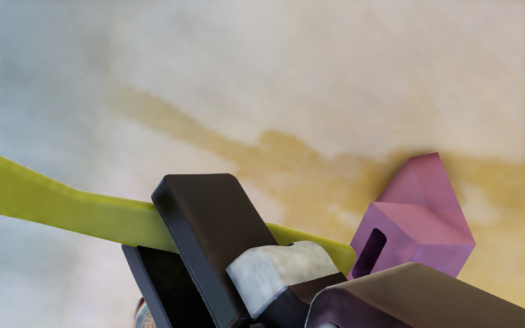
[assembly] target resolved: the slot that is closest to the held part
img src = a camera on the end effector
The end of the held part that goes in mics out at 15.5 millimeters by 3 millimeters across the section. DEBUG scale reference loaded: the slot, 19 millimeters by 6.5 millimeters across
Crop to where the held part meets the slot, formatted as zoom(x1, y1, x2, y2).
zoom(300, 178, 450, 328)
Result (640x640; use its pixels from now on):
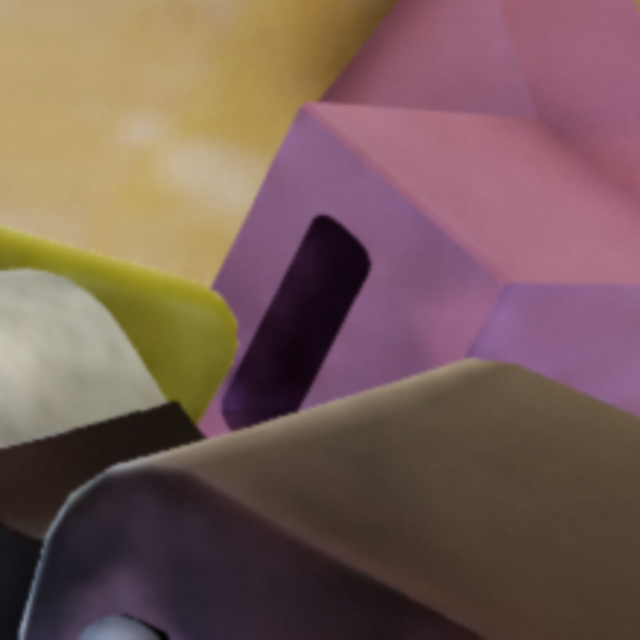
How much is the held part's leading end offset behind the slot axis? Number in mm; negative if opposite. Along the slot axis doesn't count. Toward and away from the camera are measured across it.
-2
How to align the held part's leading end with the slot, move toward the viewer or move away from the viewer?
away
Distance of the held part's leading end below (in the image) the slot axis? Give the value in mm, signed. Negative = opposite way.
3
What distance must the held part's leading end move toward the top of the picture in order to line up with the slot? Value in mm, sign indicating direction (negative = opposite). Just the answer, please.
3
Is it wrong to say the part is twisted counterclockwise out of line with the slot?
No
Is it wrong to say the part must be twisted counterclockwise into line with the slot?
Yes
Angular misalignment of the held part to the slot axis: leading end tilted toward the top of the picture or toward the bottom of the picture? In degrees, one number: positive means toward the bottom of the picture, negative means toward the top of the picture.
11
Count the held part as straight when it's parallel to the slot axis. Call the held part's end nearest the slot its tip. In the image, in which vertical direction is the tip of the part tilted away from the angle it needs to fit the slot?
Down
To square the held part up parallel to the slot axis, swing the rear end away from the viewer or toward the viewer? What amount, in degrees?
2° toward
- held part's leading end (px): (209,387)
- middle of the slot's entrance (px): (293,338)
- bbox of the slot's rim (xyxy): [220, 214, 370, 460]
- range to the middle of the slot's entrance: 15.9 cm
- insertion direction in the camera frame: [0.83, 0.09, 0.55]
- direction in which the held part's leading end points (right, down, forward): [0.84, 0.27, 0.47]
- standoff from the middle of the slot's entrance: 11 mm
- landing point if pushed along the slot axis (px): (320,384)
